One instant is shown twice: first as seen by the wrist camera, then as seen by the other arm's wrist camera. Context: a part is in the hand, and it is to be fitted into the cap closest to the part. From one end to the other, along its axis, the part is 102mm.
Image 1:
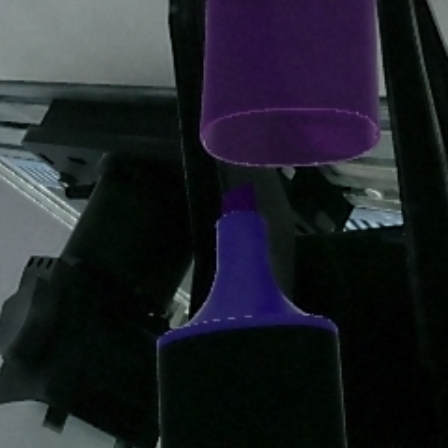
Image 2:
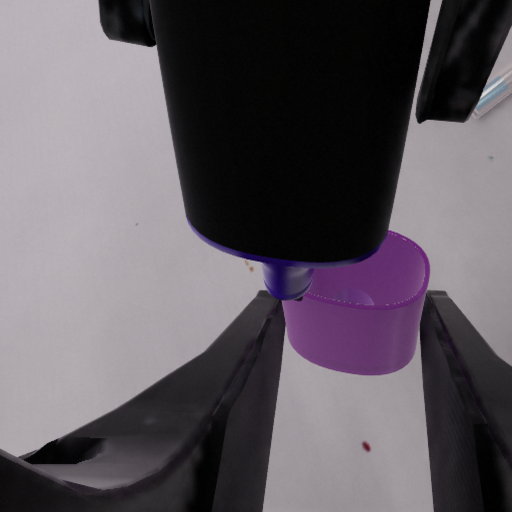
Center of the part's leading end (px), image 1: [239, 184]
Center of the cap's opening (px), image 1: [290, 138]
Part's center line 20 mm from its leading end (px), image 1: [245, 301]
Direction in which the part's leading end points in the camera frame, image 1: [-0.06, -0.96, 0.27]
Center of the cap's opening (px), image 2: [351, 262]
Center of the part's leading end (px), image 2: [288, 296]
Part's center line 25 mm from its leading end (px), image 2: [289, 214]
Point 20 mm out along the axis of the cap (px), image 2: [351, 196]
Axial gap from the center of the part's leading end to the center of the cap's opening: 0.22 cm
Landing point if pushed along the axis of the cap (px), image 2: [289, 302]
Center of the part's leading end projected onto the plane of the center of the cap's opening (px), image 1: [239, 172]

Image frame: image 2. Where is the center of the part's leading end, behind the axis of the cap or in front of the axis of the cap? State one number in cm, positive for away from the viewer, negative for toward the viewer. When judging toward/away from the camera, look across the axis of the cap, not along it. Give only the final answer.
-0.66

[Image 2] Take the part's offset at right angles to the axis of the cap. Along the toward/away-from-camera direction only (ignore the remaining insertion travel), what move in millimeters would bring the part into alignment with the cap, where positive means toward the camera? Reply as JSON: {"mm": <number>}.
{"mm": -6.6}

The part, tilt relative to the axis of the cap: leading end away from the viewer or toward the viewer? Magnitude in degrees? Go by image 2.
1 deg away

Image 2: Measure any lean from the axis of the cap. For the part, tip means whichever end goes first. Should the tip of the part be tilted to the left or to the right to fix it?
The tip should be tilted to the right.

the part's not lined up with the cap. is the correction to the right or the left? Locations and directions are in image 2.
to the right

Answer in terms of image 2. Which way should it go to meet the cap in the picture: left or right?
Right

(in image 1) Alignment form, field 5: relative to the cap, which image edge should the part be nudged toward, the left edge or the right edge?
Right edge
